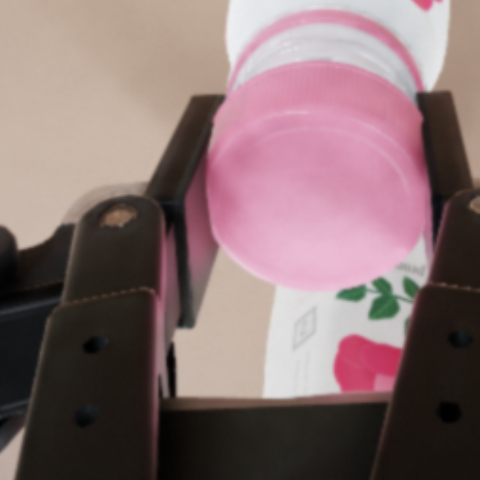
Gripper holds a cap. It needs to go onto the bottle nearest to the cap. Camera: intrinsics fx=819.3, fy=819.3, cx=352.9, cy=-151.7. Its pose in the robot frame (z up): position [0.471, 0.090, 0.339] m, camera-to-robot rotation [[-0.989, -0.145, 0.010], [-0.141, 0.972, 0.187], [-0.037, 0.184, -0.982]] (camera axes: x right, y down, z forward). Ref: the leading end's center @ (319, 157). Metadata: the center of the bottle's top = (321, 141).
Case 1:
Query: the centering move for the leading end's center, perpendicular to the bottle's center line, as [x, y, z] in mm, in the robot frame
[0.1, 0.0, 0.0]
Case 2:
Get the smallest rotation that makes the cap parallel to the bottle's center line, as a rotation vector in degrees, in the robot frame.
[8, 3, 0]
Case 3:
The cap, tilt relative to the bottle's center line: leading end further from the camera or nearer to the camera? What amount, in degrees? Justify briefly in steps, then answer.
Leading end at (319, 157)
10 mm back along its center line: (316, 198)
If it were straight, that would be at (314, 190)
The difference has a component of 7.5 px further from the camera
At about 5.34 px/mm, that's 7.5 / 5.34 = 1.4 mm
Its rear end leans asin(1.4 / 10) = 8° that way, so its leading end points nearer to the camera
So: 8 degrees nearer
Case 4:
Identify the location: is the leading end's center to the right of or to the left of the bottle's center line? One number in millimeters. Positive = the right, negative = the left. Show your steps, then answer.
Leading end at (319, 157), bottle at (321, 141)
Gap along the axis ≈ 5.4 mm
Pushed straight on, it lands at (321, 141)
Its miss has a component of 0.5 px to the right
Scale that way ≈ 5.34 px/mm
Offset = 0.5 / 5.34 = 0.1 mm
So: +0.1
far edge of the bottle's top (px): (309, 224)
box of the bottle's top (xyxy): [228, 54, 413, 225]
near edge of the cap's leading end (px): (333, 60)
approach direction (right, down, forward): [0.04, -0.18, 0.98]
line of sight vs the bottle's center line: 31 degrees
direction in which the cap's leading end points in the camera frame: [0.01, -0.32, 0.95]
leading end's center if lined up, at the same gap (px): (318, 157)
